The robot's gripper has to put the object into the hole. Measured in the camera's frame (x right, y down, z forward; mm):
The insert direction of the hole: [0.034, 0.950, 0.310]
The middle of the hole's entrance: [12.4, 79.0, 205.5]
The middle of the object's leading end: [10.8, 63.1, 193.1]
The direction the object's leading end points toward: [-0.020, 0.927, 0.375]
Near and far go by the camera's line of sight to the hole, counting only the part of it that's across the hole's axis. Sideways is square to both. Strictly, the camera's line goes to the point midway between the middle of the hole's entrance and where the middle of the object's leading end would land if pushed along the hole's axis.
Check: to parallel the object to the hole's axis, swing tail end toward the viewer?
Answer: No
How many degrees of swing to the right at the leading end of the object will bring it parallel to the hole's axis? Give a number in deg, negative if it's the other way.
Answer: +3
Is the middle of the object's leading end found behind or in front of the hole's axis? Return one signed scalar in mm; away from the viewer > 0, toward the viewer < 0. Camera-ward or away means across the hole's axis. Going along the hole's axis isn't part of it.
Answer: -7
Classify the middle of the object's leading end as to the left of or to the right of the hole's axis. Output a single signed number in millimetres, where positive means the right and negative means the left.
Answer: -1
